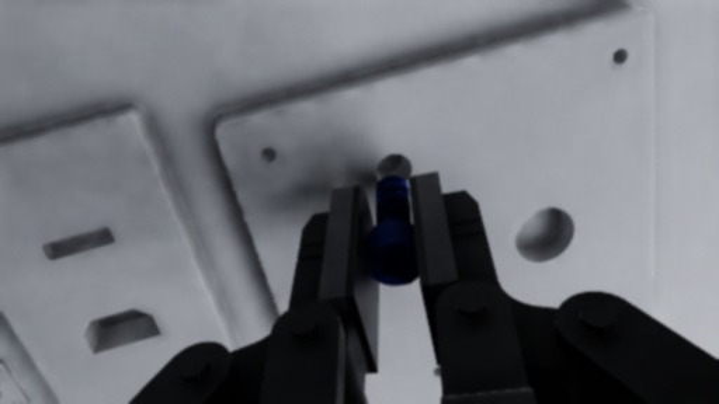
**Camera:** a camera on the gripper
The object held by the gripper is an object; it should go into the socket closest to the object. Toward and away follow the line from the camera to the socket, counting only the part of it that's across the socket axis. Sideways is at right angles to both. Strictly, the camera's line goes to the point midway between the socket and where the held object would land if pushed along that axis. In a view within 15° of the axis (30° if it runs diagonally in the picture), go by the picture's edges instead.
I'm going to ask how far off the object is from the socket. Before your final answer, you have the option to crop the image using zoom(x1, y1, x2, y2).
zoom(340, 120, 490, 270)
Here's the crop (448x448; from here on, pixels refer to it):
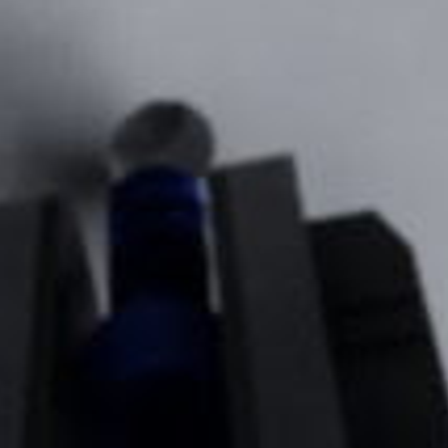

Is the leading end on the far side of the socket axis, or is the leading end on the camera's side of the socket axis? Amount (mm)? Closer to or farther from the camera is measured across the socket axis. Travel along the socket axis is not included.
2 mm to the far side

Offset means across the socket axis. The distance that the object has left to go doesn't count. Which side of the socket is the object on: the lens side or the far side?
the far side

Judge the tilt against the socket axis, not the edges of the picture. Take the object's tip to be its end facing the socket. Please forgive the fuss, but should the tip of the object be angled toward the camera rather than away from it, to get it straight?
No

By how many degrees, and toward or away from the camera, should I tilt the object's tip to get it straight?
5 degrees, away from the camera.
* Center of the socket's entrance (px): (161, 151)
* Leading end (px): (156, 204)
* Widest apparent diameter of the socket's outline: 106 px
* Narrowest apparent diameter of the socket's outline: 94 px
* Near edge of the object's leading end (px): (134, 168)
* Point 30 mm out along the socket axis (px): (256, 315)
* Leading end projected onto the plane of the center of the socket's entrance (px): (145, 184)
